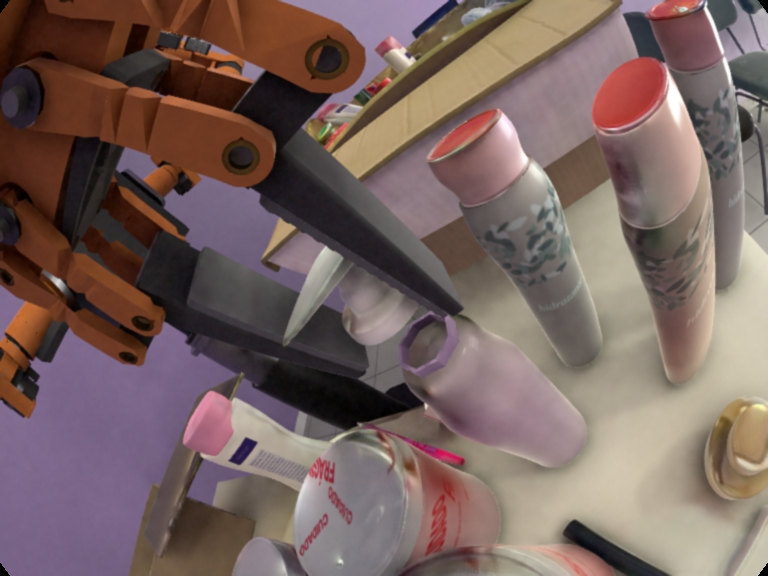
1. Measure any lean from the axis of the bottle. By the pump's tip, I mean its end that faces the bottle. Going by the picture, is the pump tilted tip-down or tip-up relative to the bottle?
tip-down
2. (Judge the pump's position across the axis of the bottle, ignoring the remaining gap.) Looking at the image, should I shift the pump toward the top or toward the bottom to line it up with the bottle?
Shift it toward the bottom of the image.
